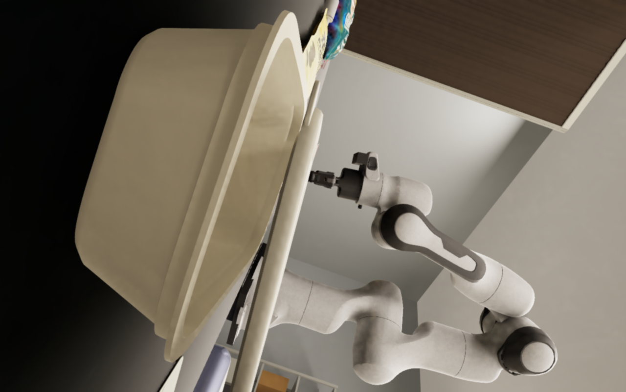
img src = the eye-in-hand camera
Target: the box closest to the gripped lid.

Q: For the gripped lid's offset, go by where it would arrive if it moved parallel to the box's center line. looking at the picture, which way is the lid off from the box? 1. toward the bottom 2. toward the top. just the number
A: 1

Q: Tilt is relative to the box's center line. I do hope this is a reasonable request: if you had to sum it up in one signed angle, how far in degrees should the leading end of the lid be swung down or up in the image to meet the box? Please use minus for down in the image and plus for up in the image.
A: +5°
